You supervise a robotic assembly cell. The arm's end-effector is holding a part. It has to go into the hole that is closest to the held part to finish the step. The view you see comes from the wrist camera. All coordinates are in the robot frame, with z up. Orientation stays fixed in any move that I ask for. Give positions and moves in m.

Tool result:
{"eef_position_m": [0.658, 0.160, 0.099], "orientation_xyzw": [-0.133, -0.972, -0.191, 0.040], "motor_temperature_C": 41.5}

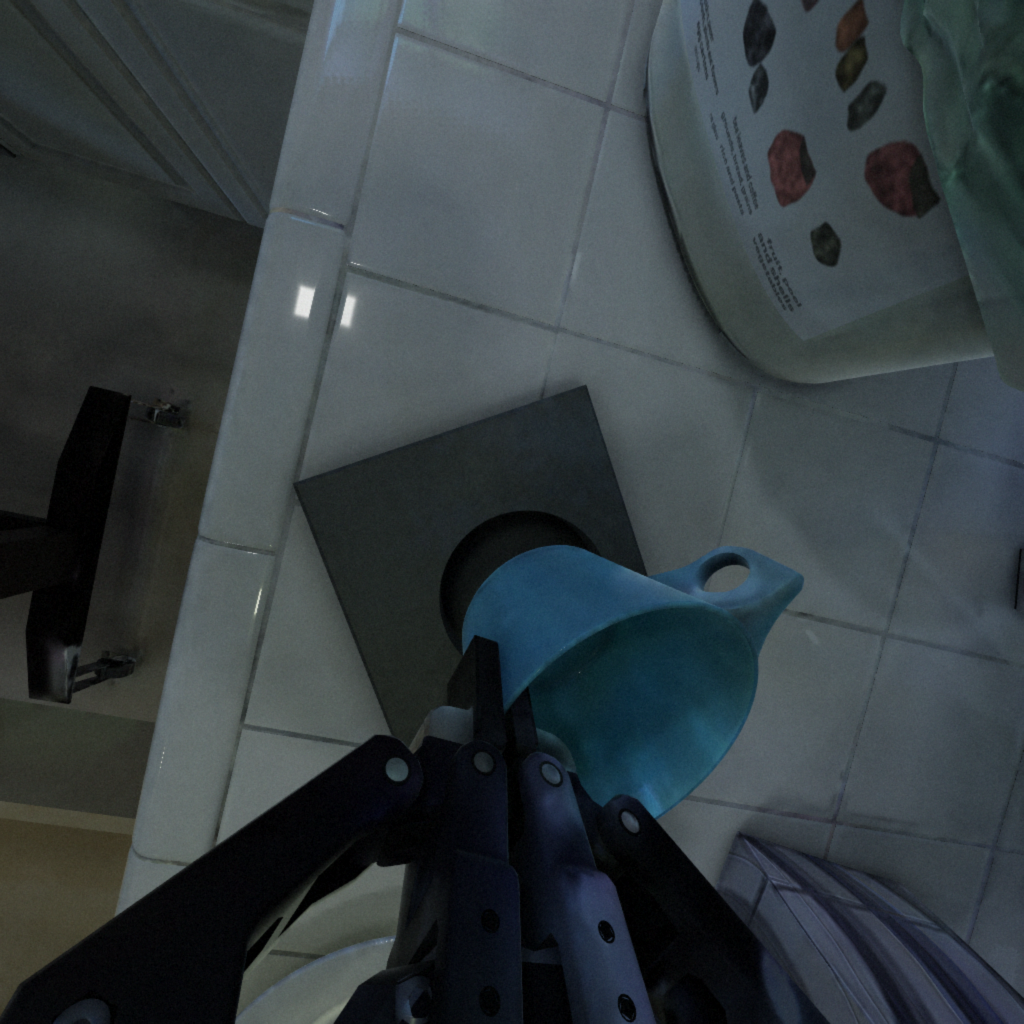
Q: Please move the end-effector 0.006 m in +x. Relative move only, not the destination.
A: [0.006, 0.000, 0.000]
